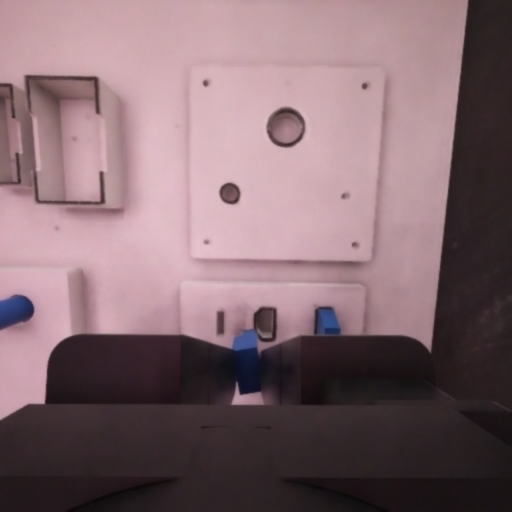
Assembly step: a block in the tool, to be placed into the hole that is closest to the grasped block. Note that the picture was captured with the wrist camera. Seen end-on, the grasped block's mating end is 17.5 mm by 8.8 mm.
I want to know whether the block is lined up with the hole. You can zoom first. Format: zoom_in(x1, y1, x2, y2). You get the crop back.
zoom_in(180, 300, 290, 410)
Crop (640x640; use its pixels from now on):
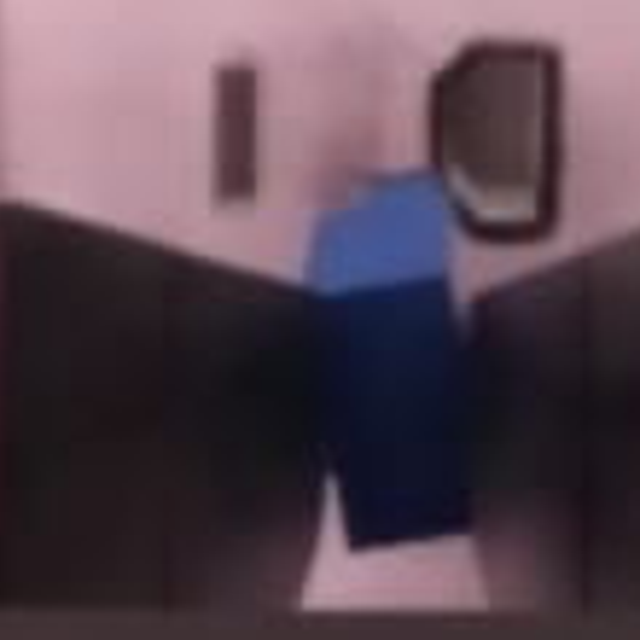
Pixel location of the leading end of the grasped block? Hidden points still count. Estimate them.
(407, 262)
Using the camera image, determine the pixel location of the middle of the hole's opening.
(495, 140)
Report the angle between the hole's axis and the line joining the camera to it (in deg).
22°
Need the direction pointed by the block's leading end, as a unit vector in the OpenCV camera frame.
[0.00, -0.10, 1.00]
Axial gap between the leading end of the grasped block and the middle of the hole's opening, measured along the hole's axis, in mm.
22.1 mm
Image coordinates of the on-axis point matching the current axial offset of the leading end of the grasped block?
(503, 233)
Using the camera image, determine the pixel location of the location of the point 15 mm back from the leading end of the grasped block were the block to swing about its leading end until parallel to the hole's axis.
(402, 348)
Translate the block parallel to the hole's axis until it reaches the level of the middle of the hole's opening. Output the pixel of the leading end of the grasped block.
(412, 166)
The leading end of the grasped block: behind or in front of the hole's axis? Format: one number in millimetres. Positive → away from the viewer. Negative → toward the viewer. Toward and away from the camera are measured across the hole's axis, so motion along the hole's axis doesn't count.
+2.8
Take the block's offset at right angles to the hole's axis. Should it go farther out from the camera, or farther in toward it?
Farther in toward the camera, 2.8 mm.
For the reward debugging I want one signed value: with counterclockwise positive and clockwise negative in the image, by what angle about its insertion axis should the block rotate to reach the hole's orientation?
-11°
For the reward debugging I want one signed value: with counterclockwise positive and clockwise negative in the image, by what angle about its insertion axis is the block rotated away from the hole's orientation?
11°
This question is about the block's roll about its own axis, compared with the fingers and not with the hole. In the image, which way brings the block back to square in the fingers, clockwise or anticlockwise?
clockwise
